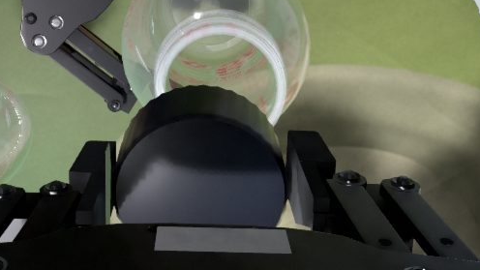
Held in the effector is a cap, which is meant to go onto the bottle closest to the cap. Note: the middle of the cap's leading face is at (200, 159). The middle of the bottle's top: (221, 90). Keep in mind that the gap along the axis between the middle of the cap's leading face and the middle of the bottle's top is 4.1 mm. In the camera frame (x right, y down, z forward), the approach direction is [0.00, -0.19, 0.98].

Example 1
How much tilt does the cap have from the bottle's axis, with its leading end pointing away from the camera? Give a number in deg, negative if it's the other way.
-8
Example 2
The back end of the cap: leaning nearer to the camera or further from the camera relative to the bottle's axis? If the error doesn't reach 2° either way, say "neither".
Further
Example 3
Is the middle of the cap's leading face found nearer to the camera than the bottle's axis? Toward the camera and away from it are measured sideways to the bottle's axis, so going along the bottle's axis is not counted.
No
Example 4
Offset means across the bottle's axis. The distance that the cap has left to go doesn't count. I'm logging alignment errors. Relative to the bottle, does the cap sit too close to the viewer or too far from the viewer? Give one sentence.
It sits too far from the viewer.
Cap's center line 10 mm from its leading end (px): (200, 179)
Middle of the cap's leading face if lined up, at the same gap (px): (222, 94)
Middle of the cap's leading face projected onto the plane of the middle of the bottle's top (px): (200, 154)
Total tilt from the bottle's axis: 8°
